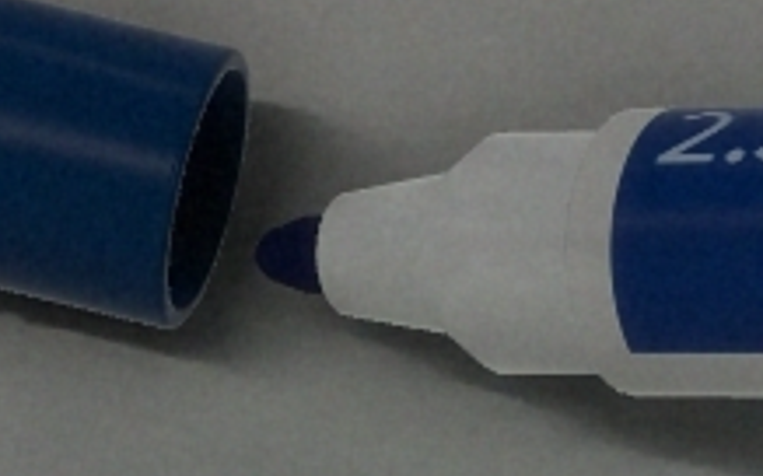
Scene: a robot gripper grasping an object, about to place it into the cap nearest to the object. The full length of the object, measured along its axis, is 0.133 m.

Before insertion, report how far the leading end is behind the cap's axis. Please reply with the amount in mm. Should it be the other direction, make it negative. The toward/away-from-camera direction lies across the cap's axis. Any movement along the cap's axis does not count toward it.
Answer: -1
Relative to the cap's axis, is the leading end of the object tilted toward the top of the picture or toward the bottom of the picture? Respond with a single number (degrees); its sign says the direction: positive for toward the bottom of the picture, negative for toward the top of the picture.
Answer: 12
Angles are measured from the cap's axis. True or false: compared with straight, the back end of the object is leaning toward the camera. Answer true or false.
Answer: true
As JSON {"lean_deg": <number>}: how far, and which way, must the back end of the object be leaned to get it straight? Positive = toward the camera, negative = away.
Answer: {"lean_deg": -21}
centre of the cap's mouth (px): [207, 190]
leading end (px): [256, 254]
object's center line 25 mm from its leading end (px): [649, 252]
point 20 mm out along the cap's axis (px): [550, 272]
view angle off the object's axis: 58°
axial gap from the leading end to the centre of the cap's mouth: 4 mm
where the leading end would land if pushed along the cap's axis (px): [193, 239]
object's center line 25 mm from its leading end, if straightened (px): [687, 359]
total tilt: 24°
